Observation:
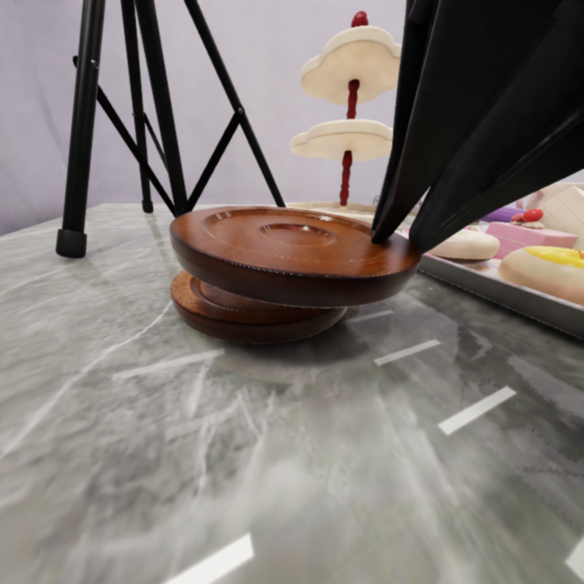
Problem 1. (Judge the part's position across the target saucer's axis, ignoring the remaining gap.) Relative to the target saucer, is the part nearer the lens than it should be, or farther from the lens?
Nearer
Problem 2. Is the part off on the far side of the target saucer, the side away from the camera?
No
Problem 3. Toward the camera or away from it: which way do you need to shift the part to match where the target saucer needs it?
Away
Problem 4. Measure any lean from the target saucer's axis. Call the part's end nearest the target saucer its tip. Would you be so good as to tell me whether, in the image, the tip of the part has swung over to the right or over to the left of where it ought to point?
It has swung 3° over to the left.
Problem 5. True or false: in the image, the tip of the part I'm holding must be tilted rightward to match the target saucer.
True
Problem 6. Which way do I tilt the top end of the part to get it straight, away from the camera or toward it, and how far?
Away from the camera, 3 degrees
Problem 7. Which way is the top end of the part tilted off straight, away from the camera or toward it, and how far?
Toward the camera, 3 degrees
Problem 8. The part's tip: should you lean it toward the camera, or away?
toward
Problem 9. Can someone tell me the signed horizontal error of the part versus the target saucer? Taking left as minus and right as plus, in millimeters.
+17.1 mm
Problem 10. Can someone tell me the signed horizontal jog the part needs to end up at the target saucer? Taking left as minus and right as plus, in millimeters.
-17.1 mm
